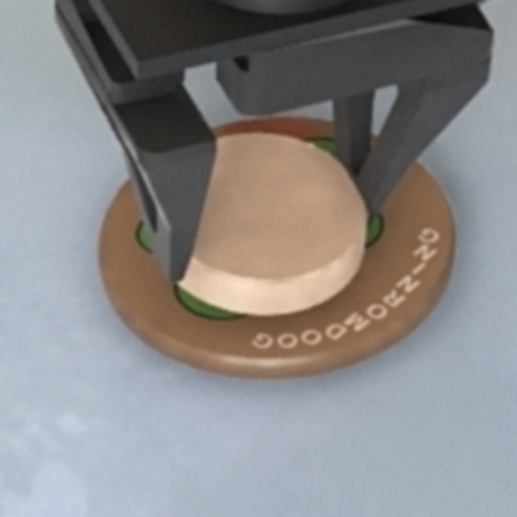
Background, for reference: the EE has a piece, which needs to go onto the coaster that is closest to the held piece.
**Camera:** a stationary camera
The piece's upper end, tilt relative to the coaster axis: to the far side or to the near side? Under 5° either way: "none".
none
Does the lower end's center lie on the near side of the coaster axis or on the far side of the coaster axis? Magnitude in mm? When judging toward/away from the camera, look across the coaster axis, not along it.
near side, 8.5 mm
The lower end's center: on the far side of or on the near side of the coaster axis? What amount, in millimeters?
near side, 8.5 mm
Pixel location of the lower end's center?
(258,241)
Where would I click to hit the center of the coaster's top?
(276,234)
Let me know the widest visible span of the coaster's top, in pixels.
355 px
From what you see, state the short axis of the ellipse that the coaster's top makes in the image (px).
244 px
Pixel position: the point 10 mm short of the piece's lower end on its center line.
(261,215)
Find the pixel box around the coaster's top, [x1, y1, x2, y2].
[100, 114, 454, 360]
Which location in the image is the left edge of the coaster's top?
(97,246)
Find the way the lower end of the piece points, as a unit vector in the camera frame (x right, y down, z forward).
[-0.12, 0.73, 0.67]
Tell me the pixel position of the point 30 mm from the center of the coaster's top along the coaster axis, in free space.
(271,153)
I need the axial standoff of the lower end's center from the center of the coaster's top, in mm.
5.8 mm
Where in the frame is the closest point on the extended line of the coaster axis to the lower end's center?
(276,218)
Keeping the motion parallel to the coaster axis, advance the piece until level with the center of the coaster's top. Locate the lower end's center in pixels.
(259,256)
